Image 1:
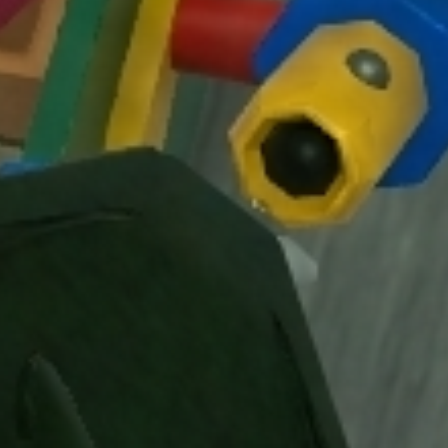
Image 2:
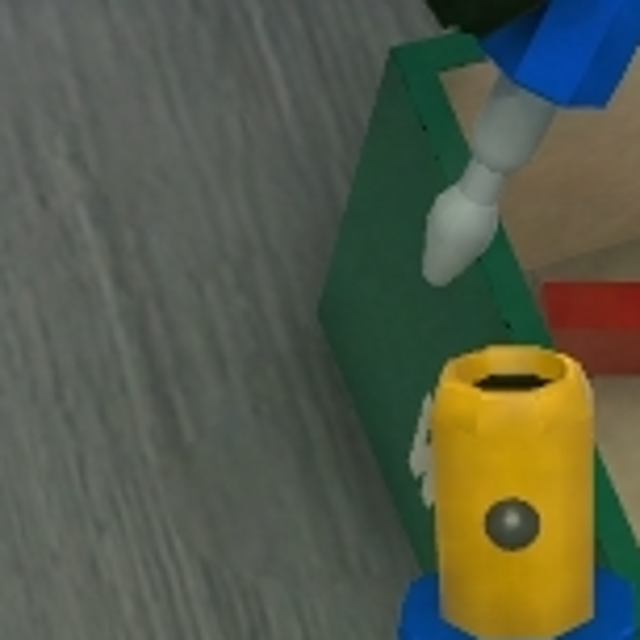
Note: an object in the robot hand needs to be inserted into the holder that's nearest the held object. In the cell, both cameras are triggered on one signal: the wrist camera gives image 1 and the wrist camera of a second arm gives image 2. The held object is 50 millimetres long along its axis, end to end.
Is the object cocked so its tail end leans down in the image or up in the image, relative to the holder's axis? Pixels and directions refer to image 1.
up
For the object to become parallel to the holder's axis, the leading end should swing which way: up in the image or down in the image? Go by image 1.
up
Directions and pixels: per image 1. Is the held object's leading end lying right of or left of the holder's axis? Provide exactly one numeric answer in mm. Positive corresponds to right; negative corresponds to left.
2.7
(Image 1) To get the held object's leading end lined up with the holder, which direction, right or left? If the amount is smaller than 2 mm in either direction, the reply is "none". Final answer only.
left
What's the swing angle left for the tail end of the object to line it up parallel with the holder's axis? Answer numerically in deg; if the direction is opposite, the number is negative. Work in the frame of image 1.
-18.0
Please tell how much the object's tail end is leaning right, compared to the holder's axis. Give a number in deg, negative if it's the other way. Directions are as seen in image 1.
-18.0
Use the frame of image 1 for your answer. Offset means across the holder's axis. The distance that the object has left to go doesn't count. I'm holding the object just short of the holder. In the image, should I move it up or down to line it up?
up
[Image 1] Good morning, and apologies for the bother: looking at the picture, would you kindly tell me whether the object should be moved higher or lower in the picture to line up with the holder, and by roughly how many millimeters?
Higher, by 5.7 mm
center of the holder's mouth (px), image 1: (294, 164)
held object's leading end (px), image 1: (309, 272)
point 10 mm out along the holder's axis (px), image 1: (255, 218)
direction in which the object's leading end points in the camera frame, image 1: [0.57, 0.23, 0.79]
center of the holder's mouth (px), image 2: (512, 371)
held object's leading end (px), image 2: (433, 280)
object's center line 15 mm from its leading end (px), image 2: (527, 94)
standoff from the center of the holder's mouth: 5.4 mm
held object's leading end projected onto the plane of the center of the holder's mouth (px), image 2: (438, 356)
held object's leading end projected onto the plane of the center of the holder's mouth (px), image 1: (329, 241)
